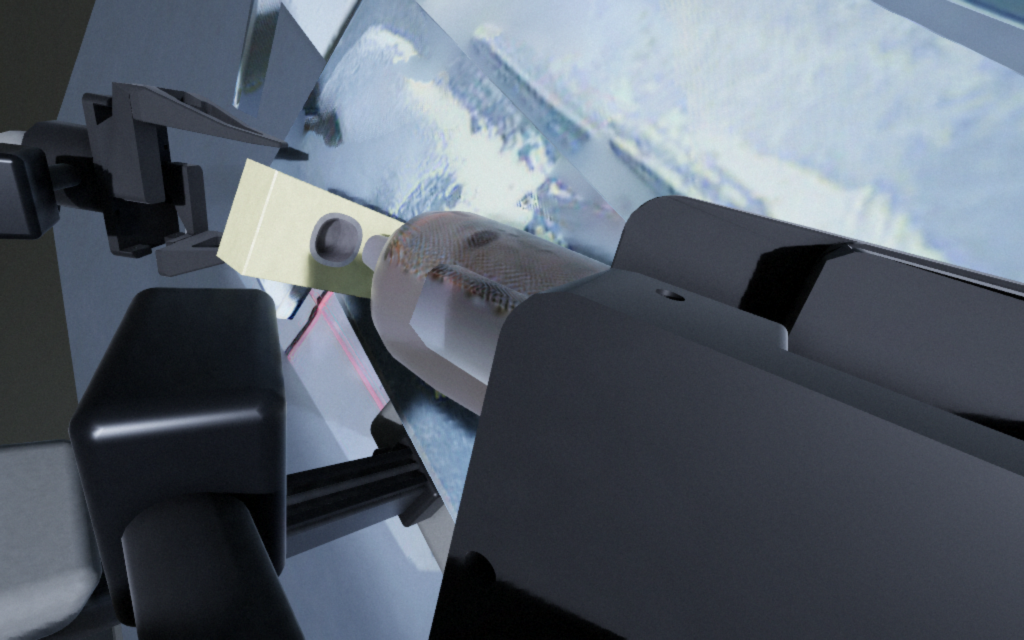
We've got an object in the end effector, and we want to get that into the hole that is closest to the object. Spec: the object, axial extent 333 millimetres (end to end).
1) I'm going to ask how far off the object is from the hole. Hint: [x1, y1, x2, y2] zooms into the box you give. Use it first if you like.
[250, 120, 510, 380]
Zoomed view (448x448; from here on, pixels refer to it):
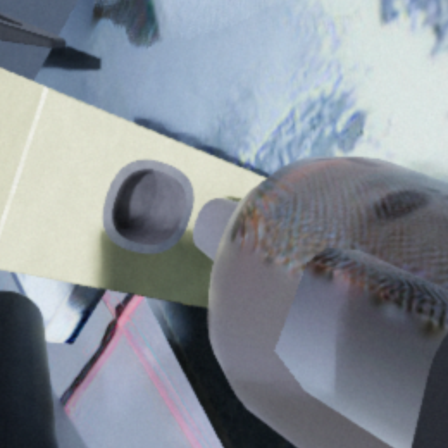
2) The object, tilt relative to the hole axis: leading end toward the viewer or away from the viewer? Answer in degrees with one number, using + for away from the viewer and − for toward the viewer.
-1
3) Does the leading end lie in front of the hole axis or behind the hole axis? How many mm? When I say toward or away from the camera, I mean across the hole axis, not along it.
11 mm behind
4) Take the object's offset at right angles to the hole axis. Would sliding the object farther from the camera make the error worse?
Yes
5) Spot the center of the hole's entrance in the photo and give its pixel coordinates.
[150, 207]
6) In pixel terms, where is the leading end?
[219, 226]
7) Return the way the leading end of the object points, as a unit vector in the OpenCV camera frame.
[-0.77, -0.39, 0.51]
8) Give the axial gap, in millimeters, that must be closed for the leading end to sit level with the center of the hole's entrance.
16 mm
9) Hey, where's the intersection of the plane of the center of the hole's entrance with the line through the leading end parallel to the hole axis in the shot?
[186, 210]
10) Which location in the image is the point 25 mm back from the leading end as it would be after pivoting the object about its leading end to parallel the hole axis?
[276, 255]
